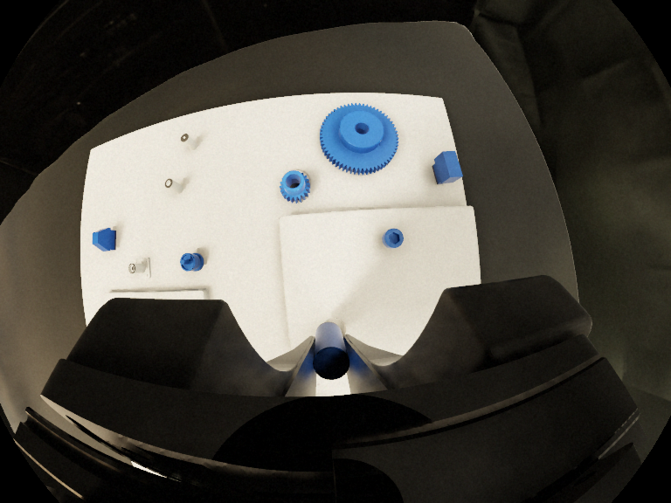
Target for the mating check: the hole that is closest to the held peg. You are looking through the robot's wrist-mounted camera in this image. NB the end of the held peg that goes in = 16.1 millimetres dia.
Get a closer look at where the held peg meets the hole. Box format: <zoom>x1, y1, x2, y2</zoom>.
<zoom>280, 270, 380, 370</zoom>
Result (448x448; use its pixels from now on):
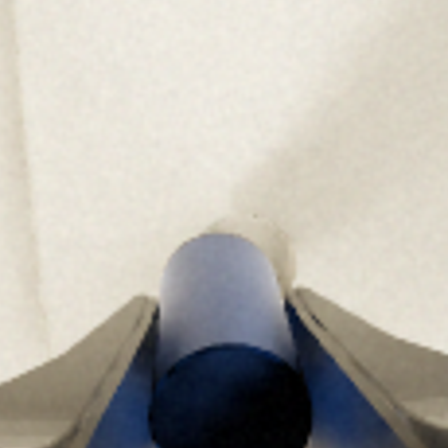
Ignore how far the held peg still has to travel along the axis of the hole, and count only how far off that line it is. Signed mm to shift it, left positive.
-4.1 mm
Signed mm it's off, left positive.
4.1 mm
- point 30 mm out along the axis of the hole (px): [252, 324]
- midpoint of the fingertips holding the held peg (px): [216, 318]
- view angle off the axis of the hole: 15°
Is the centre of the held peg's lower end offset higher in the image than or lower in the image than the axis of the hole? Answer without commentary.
higher
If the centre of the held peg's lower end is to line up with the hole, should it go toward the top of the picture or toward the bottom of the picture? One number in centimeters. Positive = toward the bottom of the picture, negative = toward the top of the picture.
0.21
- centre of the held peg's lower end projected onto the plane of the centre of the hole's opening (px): [215, 254]
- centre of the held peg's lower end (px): [218, 286]
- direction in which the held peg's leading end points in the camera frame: [-0.05, 0.05, 1.00]
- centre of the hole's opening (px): [242, 267]
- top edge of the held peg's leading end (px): [218, 230]
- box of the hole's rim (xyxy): [188, 215, 296, 318]
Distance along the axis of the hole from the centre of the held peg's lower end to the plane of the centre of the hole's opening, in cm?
Hard to tell from nearly end-on: roughly 1.00 to 2.90 cm. A look from the side would settle it.
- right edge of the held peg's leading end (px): [276, 285]
